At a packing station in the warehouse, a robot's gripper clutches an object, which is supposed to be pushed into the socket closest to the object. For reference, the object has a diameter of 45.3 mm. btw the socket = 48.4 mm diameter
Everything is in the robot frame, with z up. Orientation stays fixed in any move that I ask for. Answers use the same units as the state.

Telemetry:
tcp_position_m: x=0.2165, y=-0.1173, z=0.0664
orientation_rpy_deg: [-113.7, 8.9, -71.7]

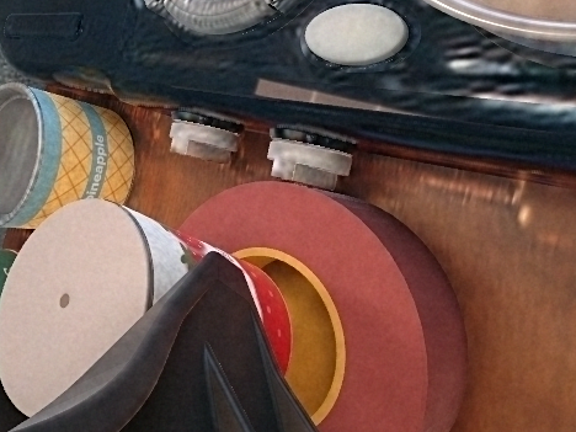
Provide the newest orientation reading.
[-113.7, 8.9, -71.7]
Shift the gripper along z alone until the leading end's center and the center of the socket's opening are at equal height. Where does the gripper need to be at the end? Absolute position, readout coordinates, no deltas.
x=0.2165, y=-0.1173, z=0.0554
